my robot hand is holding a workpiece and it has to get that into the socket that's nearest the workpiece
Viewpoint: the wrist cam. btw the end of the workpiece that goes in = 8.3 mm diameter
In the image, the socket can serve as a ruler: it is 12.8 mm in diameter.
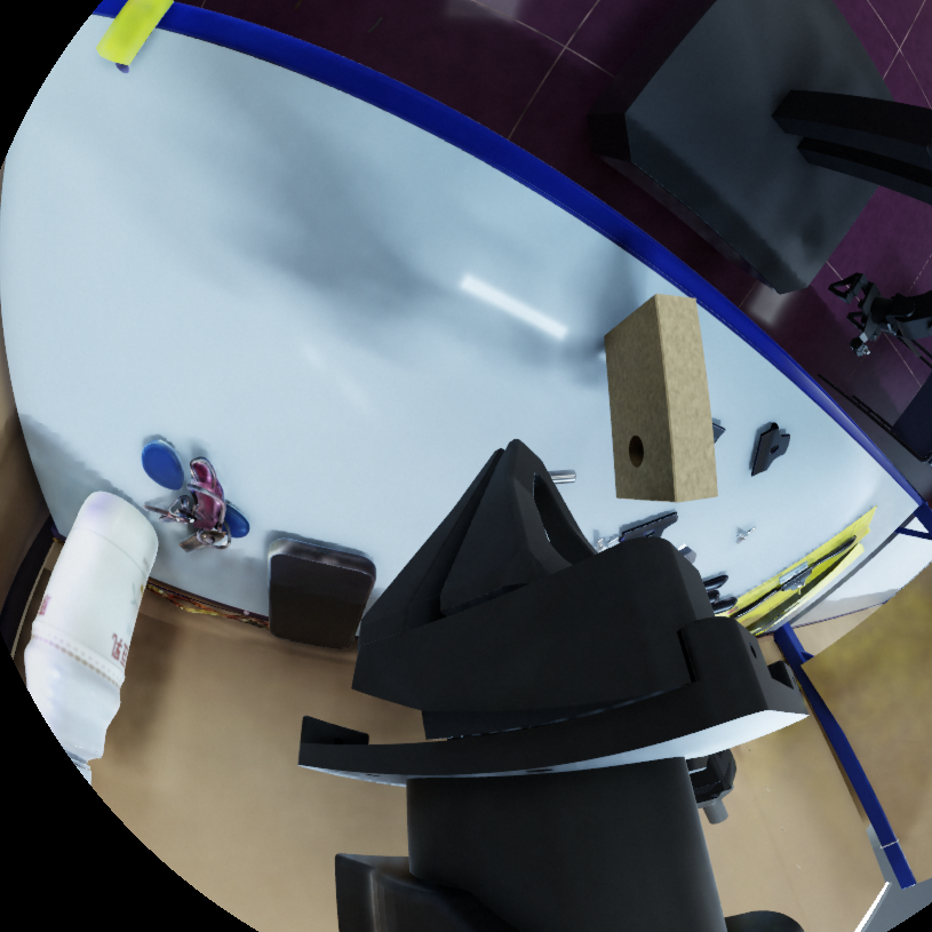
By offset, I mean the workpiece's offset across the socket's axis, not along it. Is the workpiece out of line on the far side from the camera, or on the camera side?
On the camera side, 6.0 mm.

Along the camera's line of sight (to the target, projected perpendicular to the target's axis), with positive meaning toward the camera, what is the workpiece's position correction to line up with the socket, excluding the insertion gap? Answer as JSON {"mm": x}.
{"mm": -6.0}

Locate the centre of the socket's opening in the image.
[636, 451]

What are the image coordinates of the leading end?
[574, 475]

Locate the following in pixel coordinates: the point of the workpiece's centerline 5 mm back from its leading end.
[561, 476]

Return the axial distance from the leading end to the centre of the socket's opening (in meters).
0.0282

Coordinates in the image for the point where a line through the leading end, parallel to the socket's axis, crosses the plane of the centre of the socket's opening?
[644, 470]

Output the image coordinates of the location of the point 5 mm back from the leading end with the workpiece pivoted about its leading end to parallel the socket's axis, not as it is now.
[561, 476]

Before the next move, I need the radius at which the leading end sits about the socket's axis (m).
0.0098
